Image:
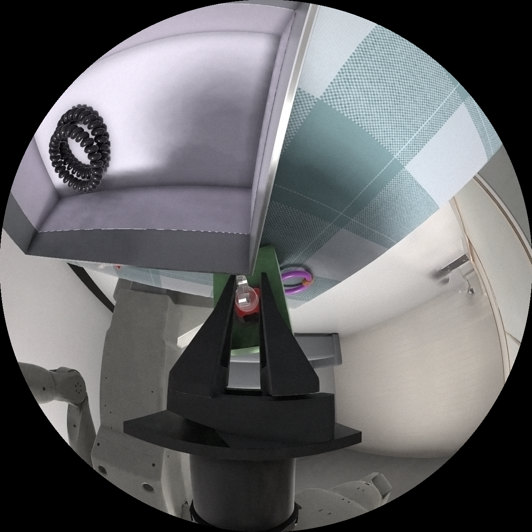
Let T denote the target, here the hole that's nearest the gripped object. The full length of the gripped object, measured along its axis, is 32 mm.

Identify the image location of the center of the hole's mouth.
(250, 304)
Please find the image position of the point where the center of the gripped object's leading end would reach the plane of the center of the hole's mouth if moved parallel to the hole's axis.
(249, 303)
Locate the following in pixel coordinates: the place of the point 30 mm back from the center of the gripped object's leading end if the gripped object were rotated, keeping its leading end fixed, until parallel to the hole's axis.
(233, 284)
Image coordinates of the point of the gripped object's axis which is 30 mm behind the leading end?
(240, 286)
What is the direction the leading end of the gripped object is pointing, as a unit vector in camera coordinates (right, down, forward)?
[0.06, 0.49, 0.87]
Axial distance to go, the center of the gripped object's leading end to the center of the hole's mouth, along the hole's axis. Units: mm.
4.2 mm
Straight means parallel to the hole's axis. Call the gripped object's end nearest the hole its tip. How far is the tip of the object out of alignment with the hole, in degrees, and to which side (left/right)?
9 degrees, left
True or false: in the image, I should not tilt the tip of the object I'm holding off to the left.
True
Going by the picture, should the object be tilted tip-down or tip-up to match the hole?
tip-down
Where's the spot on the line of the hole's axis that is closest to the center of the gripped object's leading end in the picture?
(248, 302)
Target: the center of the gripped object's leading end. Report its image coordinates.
(247, 302)
